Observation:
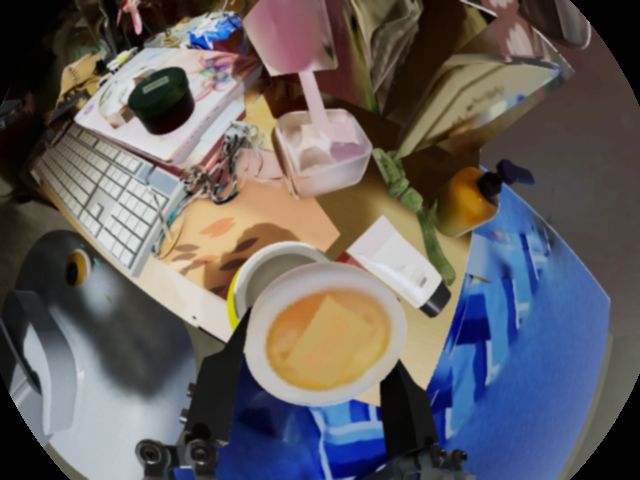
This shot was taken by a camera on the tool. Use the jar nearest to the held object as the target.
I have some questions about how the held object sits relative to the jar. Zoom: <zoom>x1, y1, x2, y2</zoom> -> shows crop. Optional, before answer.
<zoom>140, 150, 470, 480</zoom>
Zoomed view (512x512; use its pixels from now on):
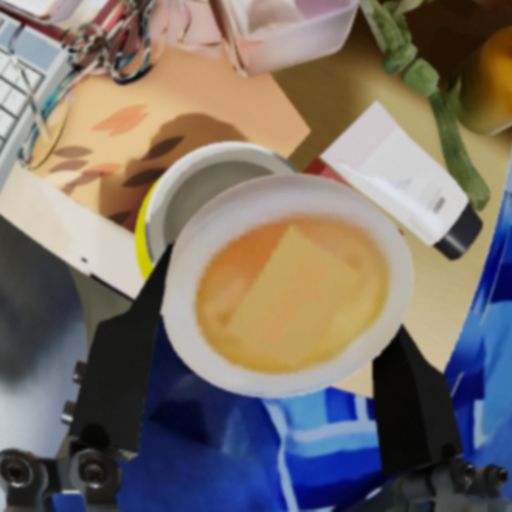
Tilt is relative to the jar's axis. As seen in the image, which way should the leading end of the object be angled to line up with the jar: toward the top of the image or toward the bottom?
bottom
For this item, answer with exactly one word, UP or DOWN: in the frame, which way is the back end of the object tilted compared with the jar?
DOWN
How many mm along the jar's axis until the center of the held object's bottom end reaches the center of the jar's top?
Hard to tell from nearly end-on: about 13 to 26 mm. A side view would help.
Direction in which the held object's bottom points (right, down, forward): [-0.18, -0.17, 0.97]
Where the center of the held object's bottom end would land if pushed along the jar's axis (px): (279, 279)
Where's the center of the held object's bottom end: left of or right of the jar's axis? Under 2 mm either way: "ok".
Right
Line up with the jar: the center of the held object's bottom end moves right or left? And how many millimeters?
15.9 mm left
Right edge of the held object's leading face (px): (390, 273)
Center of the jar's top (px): (233, 229)
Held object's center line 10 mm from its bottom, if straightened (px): (289, 288)
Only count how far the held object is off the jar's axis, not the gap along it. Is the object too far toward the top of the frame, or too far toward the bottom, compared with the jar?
Too far toward the bottom
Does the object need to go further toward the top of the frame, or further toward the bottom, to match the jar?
Further toward the top
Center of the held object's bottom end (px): (285, 284)
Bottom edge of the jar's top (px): (232, 319)
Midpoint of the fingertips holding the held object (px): (282, 270)
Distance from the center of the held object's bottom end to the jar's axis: 23.3 mm
